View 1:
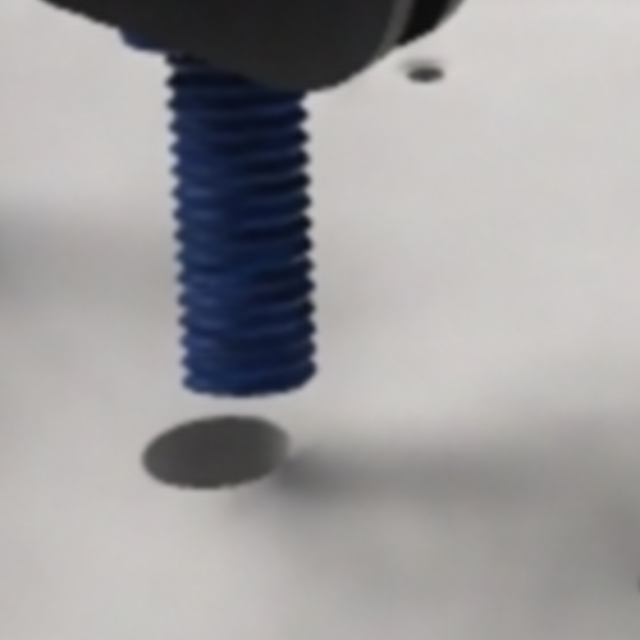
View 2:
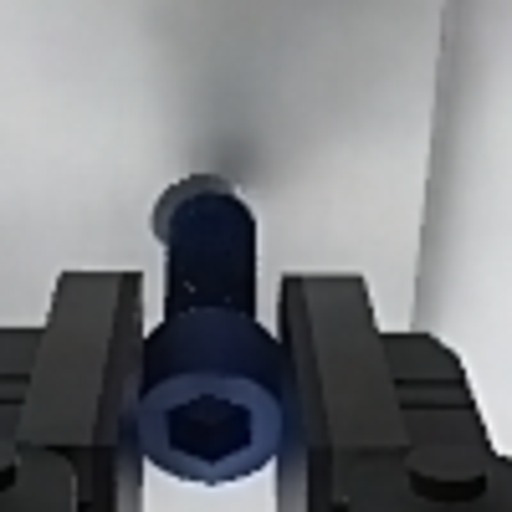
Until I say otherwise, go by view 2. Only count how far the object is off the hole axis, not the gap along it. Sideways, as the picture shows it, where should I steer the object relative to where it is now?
Further left
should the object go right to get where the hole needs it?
no
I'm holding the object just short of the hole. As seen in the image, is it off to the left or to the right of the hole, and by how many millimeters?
To the right, 0.9 mm
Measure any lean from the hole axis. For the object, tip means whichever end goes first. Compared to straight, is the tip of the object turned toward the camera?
No
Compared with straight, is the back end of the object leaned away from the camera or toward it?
Toward the camera
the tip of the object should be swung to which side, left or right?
left
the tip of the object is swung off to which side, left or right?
right
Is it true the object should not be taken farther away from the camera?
No
